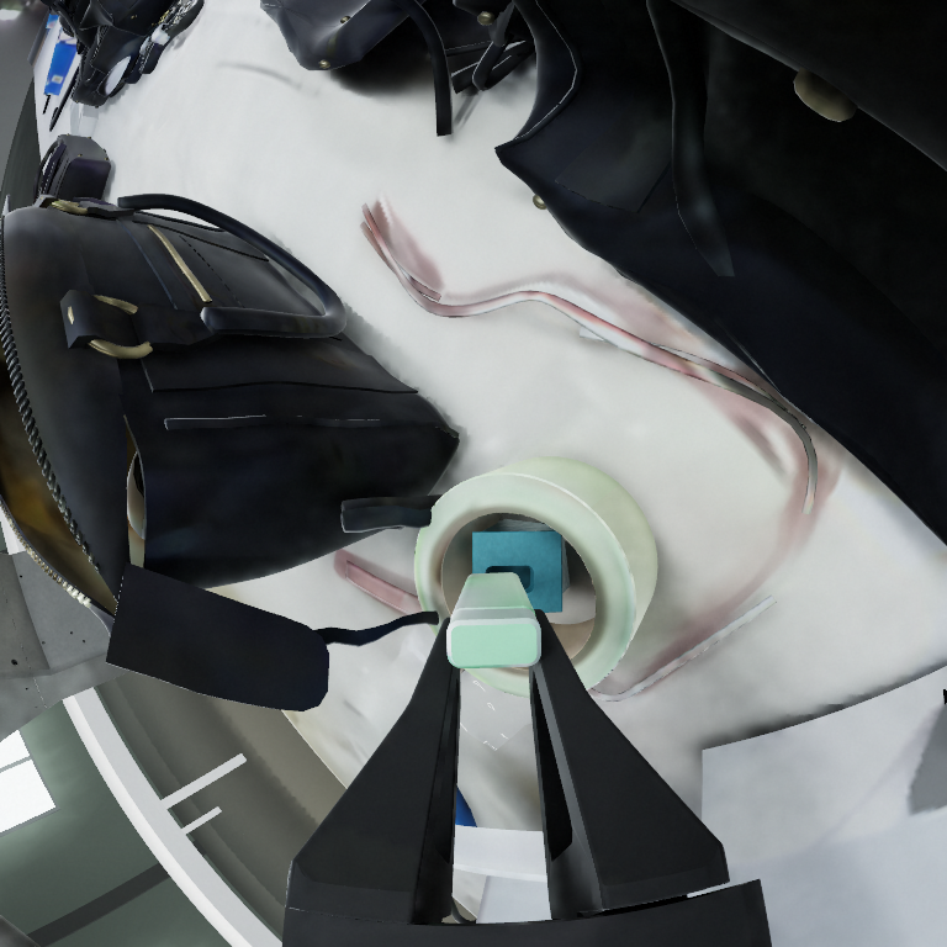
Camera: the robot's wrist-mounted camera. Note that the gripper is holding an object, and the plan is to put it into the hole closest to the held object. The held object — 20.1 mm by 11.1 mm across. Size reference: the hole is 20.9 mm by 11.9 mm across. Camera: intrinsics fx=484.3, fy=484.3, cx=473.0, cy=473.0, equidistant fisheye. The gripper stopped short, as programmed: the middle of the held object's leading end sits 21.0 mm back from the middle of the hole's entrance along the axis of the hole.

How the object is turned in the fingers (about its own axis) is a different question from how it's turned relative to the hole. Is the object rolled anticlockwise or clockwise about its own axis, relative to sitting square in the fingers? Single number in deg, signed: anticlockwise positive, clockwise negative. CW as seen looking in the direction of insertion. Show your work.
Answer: Across its leading end, its midline runs from (466, 587) to (519, 586)
Square in the fingers, that would run from (466, 587) to (519, 586)
So it's rolled about 0°
So: 0
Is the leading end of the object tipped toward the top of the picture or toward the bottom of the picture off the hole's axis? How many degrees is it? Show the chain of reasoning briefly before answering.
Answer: Leading end at (493, 587)
50 mm back along its center line: (493, 611)
If it were straight, that would be at (491, 599)
The difference has a component of 11.9 px toward the bottom of the picture
At about 3.5 px/mm, that's 11.9 / 3.5 = 3.4 mm
Its rear end leans asin(3.4 / 50) = 4° that way, so its leading end points toward the top of the picture
So: up, 4 degrees
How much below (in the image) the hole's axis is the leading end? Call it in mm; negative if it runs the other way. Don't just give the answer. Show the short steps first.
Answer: Leading end at (493, 587), hole at (509, 579)
Gap along the axis ≈ 21.0 mm
Pushed straight in, it lands at (493, 583)
Its miss has a component of 3.8 px toward the bottom of the picture
Scale that way ≈ 2.32 px/mm
Offset = 3.8 / 2.32 = 1.6 mm
So: 1.6
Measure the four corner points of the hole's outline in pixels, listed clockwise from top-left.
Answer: (484, 566), (533, 565), (534, 592), (485, 593)
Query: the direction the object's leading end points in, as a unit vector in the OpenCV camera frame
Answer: [0.04, 0.09, 0.99]
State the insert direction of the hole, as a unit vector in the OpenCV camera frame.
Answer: [0.05, 0.16, 0.99]
